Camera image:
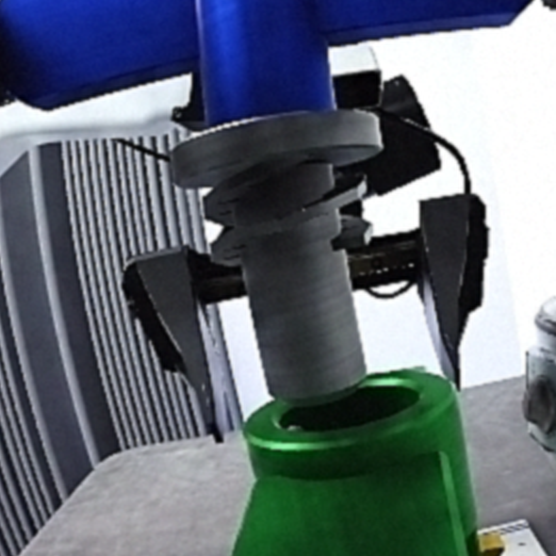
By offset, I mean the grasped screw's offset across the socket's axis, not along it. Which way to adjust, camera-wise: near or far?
Far.

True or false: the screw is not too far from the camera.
True

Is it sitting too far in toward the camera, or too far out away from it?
Too far in toward the camera

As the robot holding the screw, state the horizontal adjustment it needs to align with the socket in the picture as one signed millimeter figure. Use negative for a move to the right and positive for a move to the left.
-3 mm

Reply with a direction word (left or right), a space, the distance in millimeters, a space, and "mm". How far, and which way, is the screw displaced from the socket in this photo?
left 3 mm
